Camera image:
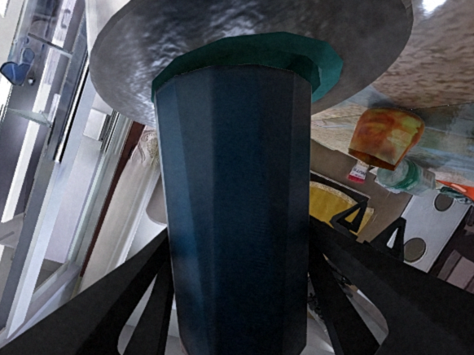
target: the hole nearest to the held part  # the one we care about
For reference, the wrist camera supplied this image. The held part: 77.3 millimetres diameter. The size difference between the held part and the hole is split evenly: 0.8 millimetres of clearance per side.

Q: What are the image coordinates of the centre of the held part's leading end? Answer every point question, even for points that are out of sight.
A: (232, 103)
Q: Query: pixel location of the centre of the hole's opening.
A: (243, 99)
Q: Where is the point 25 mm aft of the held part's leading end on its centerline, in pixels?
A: (234, 150)
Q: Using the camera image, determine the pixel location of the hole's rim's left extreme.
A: (173, 109)
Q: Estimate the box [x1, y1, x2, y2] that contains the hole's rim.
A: [168, 49, 321, 123]
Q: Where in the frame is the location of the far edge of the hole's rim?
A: (244, 121)
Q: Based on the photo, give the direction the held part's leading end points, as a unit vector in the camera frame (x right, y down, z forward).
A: [-0.04, -1.00, 0.03]
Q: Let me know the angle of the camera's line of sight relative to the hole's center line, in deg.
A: 66.6
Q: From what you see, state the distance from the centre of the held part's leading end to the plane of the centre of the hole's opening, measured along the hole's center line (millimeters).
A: 3.8
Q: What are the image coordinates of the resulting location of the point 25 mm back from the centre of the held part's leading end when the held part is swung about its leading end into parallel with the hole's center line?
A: (237, 150)
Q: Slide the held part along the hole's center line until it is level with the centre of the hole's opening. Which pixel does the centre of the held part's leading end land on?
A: (231, 96)
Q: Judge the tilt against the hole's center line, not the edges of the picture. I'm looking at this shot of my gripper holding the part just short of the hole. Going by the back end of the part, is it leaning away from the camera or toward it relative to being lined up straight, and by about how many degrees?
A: Away from the camera, 2.7°
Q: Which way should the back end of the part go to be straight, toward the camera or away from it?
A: Toward the camera, by 2.7°.
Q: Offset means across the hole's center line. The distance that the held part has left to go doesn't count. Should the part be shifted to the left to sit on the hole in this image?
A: No
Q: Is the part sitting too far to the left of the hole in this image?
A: Yes
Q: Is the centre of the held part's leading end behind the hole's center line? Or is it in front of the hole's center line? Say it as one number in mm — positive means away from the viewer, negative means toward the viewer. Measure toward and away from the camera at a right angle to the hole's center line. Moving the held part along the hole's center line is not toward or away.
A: -5.3
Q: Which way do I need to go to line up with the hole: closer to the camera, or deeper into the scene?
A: Deeper into the scene.
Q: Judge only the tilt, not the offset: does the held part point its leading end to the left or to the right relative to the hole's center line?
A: right
